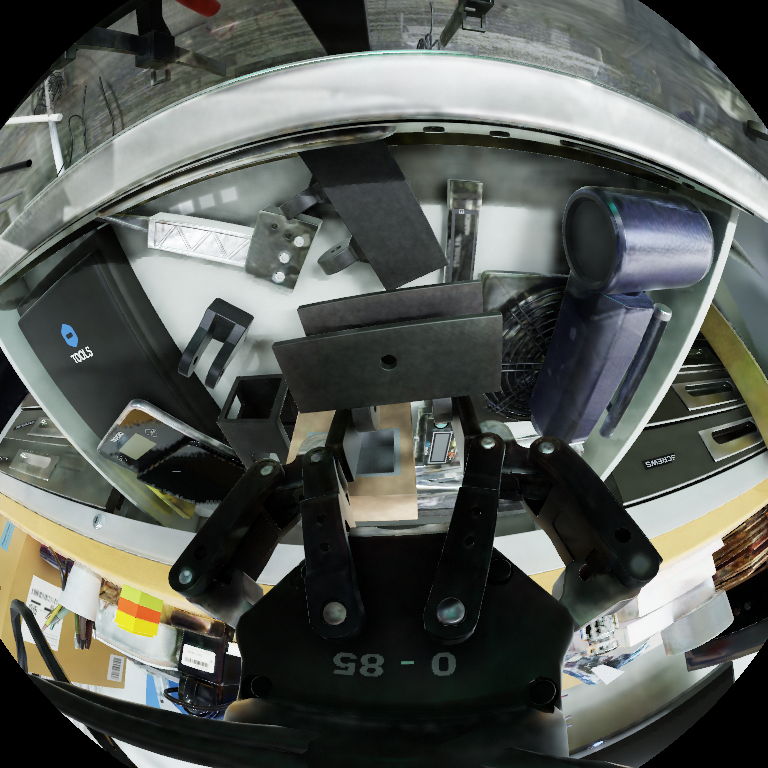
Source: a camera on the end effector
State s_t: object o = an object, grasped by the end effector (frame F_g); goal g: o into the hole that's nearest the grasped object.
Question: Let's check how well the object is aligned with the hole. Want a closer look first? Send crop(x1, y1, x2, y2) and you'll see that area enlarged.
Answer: crop(250, 270, 560, 580)
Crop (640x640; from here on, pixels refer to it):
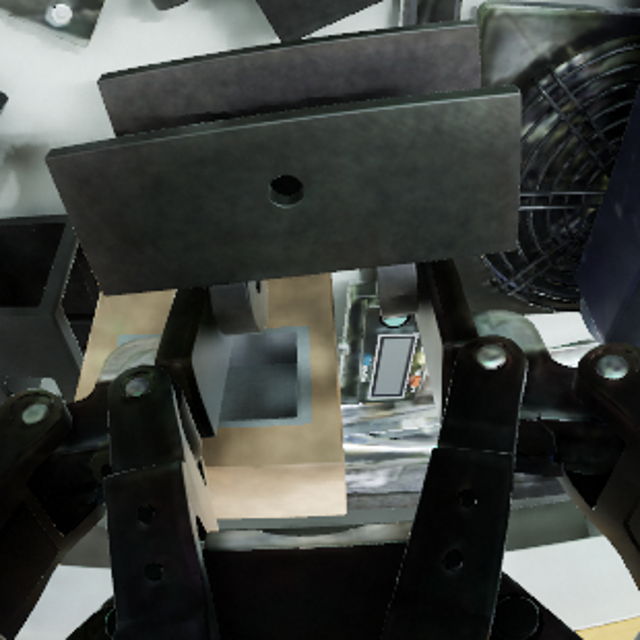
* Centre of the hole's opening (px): (206, 377)

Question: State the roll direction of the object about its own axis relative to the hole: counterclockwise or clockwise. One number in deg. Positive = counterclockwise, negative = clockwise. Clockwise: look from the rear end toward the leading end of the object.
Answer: -1

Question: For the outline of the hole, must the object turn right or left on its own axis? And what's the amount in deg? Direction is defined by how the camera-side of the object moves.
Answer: 1 degree right

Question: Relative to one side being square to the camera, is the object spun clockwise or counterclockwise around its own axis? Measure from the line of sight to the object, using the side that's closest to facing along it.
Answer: Clockwise
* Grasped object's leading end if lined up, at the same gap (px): (192, 330)
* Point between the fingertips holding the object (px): (319, 271)
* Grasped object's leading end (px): (323, 311)
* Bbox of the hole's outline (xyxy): [112, 332, 298, 423]
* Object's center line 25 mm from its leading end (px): (306, 222)
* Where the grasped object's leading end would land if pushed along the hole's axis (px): (326, 359)
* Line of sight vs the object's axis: 45 degrees

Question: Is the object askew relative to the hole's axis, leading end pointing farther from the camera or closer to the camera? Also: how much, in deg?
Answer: 5 degrees closer

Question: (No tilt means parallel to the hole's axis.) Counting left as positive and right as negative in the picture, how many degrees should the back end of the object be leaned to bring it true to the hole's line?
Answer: -4°

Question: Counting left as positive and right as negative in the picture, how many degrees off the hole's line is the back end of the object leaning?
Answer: 4°
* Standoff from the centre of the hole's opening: 18.1 mm
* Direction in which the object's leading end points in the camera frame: [0.18, 0.77, 0.61]
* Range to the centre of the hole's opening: 16.0 cm
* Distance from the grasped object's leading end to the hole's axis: 29.3 mm
